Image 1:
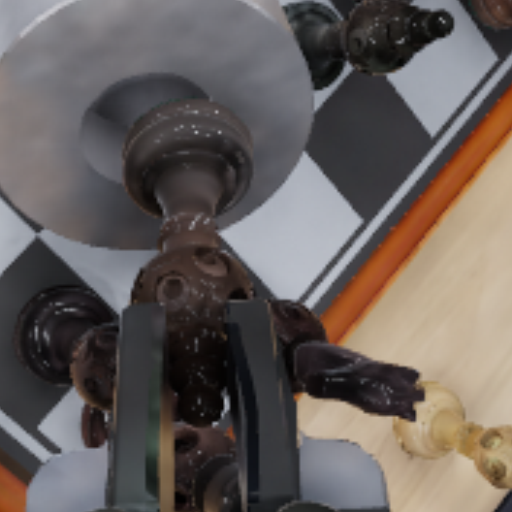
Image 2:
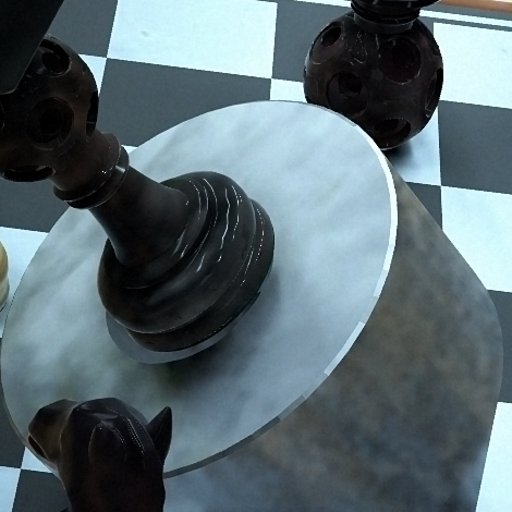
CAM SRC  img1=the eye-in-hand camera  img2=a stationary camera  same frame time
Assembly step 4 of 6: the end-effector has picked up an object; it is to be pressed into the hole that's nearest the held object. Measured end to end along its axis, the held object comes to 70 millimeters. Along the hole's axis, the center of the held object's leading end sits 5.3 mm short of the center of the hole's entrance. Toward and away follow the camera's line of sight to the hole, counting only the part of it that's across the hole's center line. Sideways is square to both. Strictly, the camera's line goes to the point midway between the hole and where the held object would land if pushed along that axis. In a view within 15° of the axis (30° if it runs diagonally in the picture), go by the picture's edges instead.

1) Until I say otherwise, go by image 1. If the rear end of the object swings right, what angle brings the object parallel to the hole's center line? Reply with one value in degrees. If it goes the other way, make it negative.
+6
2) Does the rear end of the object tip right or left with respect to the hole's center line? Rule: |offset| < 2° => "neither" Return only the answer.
Left
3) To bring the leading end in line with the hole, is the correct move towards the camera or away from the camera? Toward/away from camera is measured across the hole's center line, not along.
Towards
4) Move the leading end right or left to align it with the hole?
Left
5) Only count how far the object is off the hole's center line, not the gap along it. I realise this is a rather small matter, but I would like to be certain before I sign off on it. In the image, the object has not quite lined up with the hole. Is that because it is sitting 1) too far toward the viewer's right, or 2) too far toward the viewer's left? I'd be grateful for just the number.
1
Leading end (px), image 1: (187, 149)
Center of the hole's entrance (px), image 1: (149, 132)
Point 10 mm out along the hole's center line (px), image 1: (155, 160)
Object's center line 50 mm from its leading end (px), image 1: (197, 327)
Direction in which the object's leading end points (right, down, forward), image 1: [-0.01, -0.68, 0.73]
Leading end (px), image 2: (202, 277)
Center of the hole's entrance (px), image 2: (189, 280)
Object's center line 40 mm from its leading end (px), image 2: (43, 122)
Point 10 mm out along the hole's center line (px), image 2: (156, 244)
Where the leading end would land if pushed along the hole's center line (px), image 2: (219, 296)
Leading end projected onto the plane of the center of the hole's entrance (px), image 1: (184, 135)
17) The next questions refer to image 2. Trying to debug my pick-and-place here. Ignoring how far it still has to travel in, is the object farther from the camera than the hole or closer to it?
Closer
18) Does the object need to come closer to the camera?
No.
